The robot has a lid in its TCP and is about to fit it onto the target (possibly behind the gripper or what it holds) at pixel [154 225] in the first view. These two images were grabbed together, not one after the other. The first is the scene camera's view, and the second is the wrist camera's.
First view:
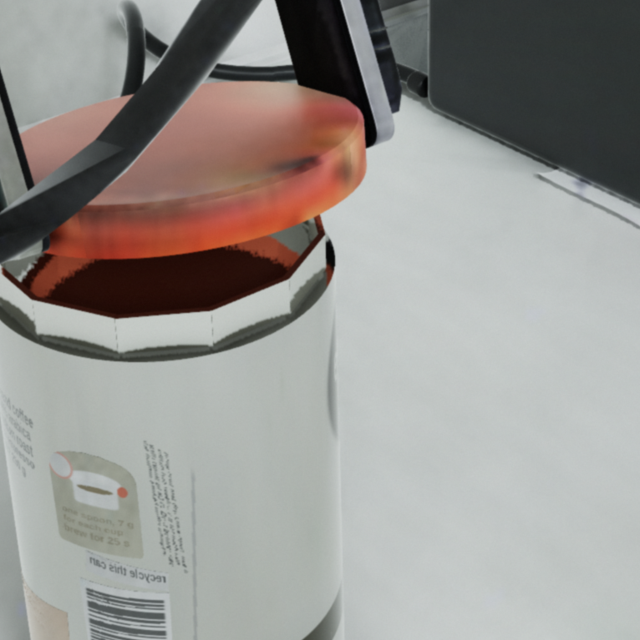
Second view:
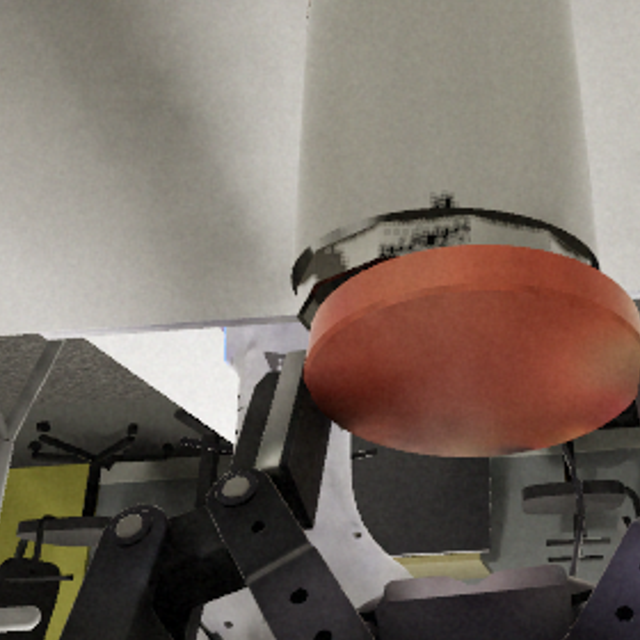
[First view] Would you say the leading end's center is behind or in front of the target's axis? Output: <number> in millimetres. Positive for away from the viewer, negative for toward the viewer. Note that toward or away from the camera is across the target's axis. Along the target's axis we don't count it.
2.8

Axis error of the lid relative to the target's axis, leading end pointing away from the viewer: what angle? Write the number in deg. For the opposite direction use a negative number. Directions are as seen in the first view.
-9

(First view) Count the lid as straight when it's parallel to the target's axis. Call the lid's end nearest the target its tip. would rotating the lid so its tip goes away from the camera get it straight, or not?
yes

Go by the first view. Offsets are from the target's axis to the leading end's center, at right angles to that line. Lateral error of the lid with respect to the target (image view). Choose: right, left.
Right

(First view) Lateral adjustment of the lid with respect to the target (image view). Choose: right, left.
Left

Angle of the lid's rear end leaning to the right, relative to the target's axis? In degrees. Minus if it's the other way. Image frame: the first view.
-4

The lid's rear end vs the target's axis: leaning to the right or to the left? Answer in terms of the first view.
Left
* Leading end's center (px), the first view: (179, 186)
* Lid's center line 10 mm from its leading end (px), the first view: (172, 139)
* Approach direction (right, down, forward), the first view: [0.08, 0.88, 0.46]
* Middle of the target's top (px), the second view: (449, 321)
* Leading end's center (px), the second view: (478, 348)
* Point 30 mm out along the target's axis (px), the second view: (452, 446)
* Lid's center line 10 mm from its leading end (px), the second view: (479, 386)
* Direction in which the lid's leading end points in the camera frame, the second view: [-0.06, -0.83, 0.55]
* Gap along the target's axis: 7.2 mm
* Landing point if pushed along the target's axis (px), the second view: (476, 319)
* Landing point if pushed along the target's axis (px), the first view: (182, 217)
